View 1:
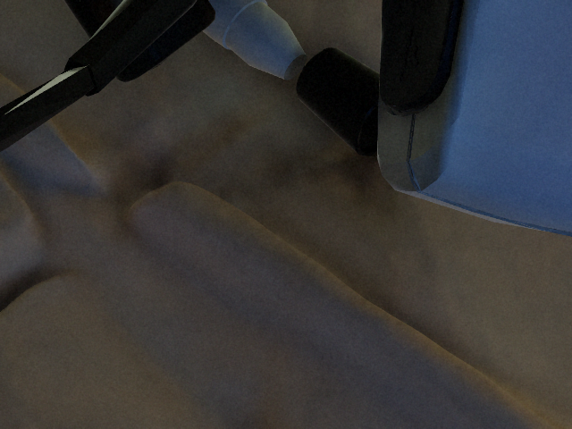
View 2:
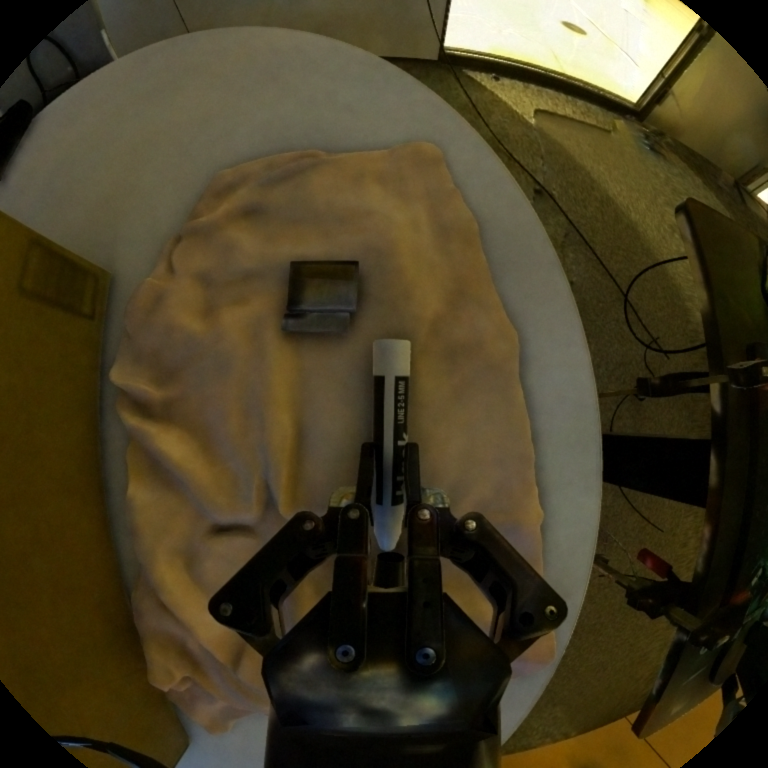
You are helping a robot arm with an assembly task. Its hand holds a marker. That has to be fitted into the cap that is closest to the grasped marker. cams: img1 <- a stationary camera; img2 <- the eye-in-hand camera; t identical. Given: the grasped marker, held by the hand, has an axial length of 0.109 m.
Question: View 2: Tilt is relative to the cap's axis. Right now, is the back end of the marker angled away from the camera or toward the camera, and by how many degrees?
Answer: Toward the camera, 9 degrees
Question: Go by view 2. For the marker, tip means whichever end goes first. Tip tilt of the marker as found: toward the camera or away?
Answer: As found, the tip is tilted 9° away from the camera.
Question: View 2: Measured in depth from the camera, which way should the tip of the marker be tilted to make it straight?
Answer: Toward the camera
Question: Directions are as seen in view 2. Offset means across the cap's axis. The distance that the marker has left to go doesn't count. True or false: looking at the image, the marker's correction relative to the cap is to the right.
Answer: True
